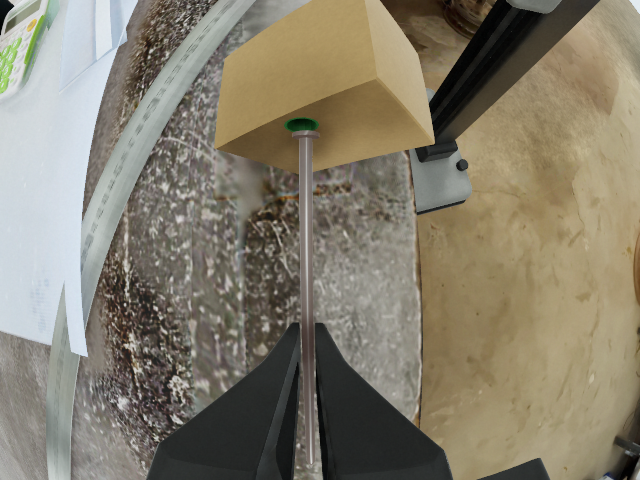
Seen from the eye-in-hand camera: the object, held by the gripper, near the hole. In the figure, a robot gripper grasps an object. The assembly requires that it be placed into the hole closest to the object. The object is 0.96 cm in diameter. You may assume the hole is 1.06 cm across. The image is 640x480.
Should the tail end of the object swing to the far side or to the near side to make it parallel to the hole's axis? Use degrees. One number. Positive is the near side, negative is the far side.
+13

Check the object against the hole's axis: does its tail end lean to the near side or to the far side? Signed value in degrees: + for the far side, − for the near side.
+13

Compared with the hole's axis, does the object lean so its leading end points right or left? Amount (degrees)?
Right, 1 deg
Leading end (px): (305, 130)
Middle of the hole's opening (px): (301, 125)
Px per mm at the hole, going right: 2.9
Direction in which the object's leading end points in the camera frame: [0.00, -0.99, -0.14]
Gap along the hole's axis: 1.2 mm
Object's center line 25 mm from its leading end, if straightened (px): (307, 198)
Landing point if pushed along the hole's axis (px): (305, 127)
